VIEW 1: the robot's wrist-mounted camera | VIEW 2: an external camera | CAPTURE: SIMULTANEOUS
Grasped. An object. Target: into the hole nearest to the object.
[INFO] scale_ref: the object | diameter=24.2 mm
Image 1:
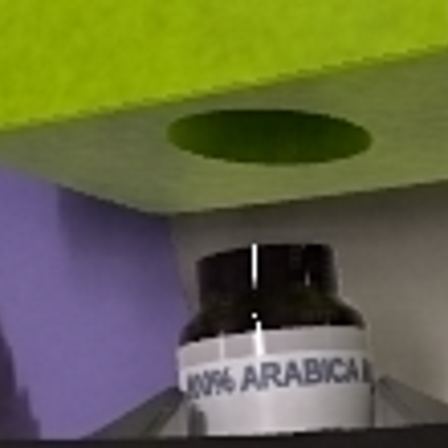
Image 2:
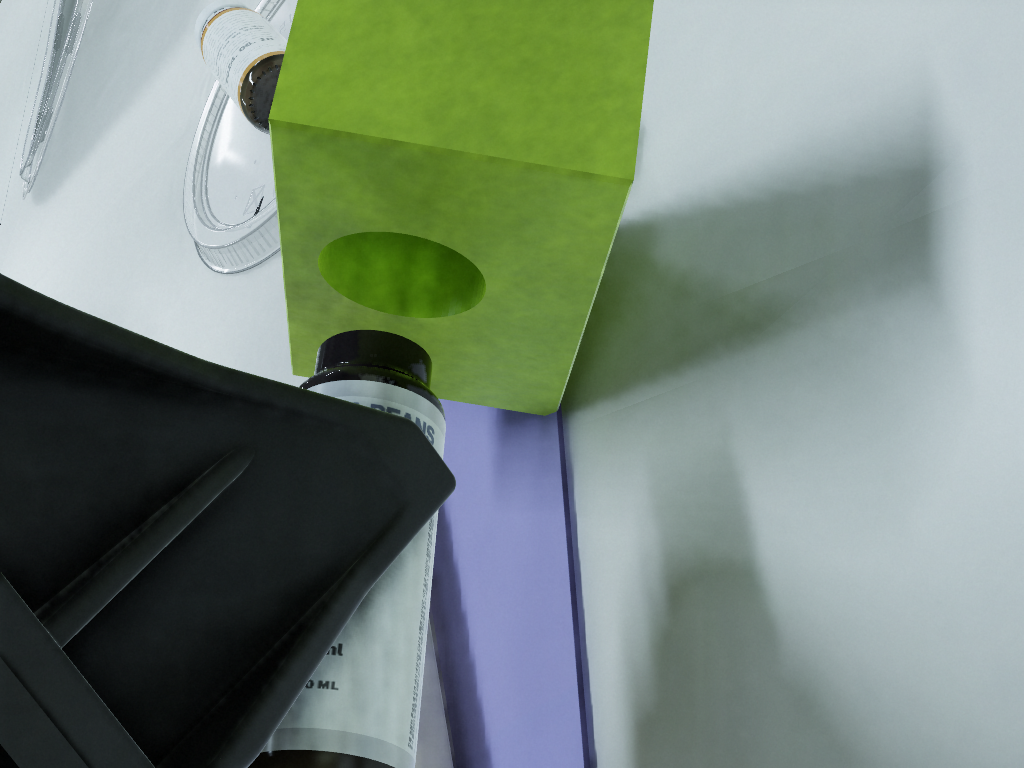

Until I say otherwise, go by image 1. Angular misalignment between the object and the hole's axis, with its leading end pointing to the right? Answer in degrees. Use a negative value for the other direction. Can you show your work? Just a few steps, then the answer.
Leading end at [265, 259]
20 mm back along its center line: [280, 414]
If it were straight, that would be at [258, 414]
The difference has a component of 21.6 px to the right
At about 8.07 px/mm, that's 21.6 / 8.07 = 2.7 mm
Its back end leans asin(2.7 / 20) = 8° that way, so its leading end points to the left
Final answer: -8

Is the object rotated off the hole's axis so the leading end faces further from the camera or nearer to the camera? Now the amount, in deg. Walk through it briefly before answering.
If it were straight, the object would be seen about 80° from end-on
It's seen about 79° from end-on
Its back end leans 80 - 79 = 1° nearer to the camera, so its leading end points further from the camera
Final answer: 1° further

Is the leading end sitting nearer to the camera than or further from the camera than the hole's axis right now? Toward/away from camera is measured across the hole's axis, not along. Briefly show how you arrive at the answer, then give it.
Image 1: leading end at [265, 259], hole at [268, 139]
Image 2: leading end at [374, 362], hole at [402, 277]
Let g be the gap along the axis, d the offset away from image 1's camera, and s the offset to the right in image 1
s ≈ 0.2 mm
In image 1 it looks 15.4 mm out along the axis: 0.96 g + 0.27 d = 15.4
In image 2 it looks -1.7 mm across the axis (right is positive): 0.84 d + 0.54 s = -1.7
Solving: g = 16.6 mm, d = -2.2 mm
Final answer: Nearer
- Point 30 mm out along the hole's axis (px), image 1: [259, 364]
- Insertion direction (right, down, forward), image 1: [0.05, -0.91, 0.40]
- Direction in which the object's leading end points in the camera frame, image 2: [0.05, -0.85, 0.53]
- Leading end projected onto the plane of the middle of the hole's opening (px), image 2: [392, 271]
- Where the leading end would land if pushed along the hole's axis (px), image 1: [270, 134]

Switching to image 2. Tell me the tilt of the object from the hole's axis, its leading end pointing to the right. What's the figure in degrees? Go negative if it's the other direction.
-3

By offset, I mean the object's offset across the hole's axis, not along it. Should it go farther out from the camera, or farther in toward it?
Farther out from the camera, 1.4 mm.

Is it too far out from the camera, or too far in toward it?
Too far in toward the camera, 1.4 mm.

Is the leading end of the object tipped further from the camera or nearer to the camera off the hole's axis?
Further
